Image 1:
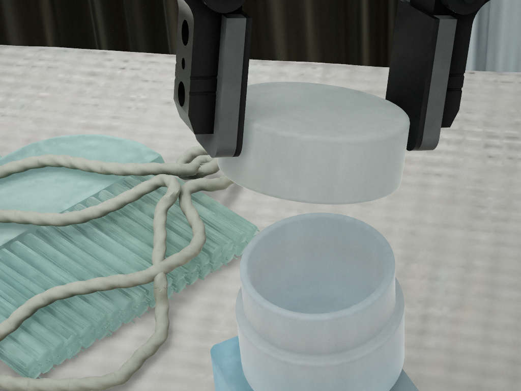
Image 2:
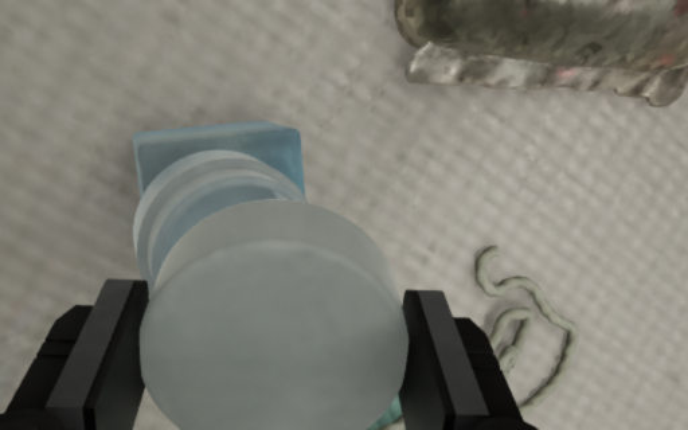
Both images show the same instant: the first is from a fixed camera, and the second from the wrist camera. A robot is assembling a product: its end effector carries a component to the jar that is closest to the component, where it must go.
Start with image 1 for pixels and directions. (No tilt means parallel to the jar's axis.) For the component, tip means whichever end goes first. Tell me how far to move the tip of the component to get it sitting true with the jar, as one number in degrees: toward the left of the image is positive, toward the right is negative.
-9°
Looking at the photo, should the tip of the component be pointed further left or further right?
It should be pointed further right.
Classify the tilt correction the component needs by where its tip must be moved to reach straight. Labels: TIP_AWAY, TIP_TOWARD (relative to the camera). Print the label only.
TIP_AWAY
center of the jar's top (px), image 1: (317, 262)
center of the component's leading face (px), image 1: (309, 171)
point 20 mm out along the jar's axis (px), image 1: (313, 210)
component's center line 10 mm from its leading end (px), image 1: (313, 136)
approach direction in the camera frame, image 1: [0.07, 0.76, 0.64]
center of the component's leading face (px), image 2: (278, 306)
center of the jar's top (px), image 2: (243, 264)
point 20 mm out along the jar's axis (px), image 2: (260, 286)
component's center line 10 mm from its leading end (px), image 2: (276, 335)
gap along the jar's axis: 34.1 mm
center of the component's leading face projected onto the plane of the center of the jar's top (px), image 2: (245, 264)
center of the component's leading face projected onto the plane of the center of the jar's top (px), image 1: (314, 262)
